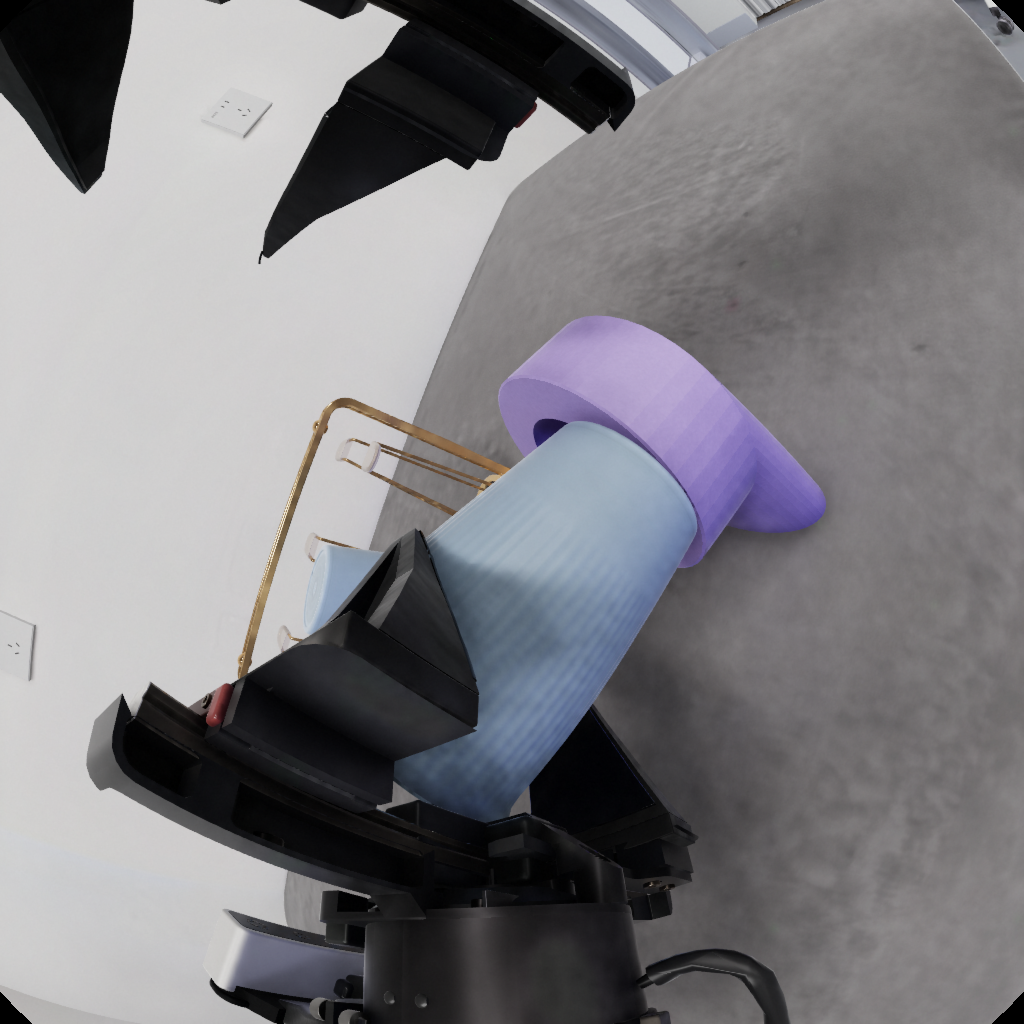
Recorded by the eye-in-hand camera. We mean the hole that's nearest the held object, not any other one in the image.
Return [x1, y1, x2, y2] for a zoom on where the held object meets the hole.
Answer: [370, 280, 800, 710]
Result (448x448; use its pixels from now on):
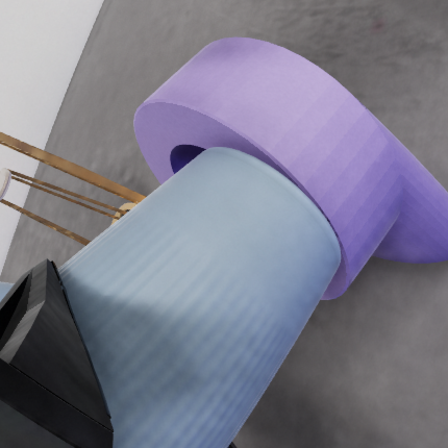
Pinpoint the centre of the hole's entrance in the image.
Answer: [233, 208]
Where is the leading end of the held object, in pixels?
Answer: [269, 211]
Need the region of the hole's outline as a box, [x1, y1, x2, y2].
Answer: [170, 144, 302, 266]
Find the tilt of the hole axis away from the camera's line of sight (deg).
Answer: 70
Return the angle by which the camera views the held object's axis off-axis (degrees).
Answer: 68
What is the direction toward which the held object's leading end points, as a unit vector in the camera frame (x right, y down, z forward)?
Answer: [0.67, -0.73, 0.17]
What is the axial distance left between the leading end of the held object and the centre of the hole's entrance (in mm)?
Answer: 1
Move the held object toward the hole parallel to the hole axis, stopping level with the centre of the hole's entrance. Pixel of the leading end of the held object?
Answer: [271, 208]
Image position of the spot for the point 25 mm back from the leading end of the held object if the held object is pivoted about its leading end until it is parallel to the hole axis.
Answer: [220, 267]
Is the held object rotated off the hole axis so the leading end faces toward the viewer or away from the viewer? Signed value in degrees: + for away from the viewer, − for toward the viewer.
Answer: -1
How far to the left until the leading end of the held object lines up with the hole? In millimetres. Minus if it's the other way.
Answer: 10
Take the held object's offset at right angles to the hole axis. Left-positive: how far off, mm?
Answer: -10 mm
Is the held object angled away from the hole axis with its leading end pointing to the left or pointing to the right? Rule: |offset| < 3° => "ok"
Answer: ok
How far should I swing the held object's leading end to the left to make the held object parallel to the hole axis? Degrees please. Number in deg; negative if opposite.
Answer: -1
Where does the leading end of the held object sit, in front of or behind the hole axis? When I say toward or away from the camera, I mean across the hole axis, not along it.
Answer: In front
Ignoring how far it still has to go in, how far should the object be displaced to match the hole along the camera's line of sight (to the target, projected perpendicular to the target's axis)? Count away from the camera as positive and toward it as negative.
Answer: +24 mm
